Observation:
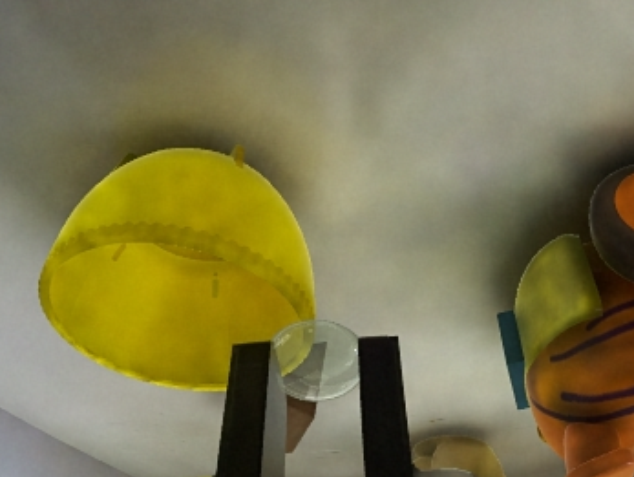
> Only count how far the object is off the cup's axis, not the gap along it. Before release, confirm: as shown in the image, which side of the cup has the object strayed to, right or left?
Right

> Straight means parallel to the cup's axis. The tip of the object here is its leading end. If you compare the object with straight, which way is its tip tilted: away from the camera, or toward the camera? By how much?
Away from the camera, 16 degrees
